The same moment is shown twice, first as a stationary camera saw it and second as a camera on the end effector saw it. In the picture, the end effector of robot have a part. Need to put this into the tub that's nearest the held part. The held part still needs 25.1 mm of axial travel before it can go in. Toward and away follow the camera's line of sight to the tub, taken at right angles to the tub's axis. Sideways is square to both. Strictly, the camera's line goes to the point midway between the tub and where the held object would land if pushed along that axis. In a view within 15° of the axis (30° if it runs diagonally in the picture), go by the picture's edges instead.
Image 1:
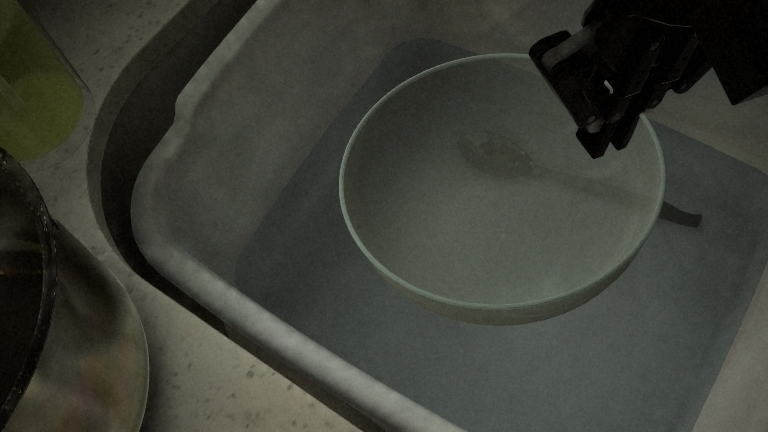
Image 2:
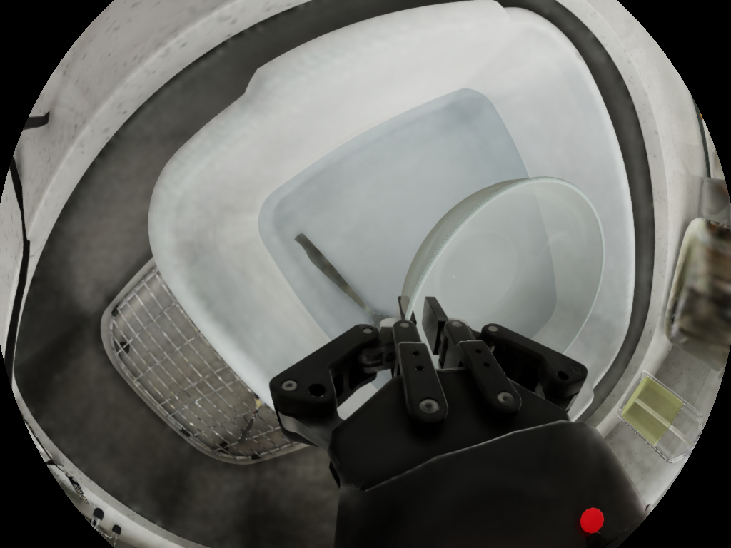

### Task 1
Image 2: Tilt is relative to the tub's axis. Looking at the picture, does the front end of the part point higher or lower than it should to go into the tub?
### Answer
higher

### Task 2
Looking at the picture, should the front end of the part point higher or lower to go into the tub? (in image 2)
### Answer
lower

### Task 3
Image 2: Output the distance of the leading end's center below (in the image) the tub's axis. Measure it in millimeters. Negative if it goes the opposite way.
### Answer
-12.5

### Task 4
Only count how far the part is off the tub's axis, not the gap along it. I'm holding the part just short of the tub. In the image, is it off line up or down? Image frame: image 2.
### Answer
up

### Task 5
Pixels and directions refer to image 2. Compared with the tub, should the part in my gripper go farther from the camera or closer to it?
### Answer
It should go closer to the camera.
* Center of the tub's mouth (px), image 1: (501, 231)
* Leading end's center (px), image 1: (500, 231)
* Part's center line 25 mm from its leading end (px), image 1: (499, 208)
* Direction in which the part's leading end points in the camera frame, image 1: [0.15, 0.57, 0.80]
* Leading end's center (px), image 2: (481, 276)
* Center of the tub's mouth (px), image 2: (459, 279)
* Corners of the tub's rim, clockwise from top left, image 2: (231, 219), (486, 74), (568, 312), (412, 430)
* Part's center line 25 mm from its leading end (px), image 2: (497, 289)
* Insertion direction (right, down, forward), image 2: [-0.16, -0.29, 0.94]
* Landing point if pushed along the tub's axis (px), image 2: (467, 268)
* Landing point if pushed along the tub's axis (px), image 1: (499, 248)
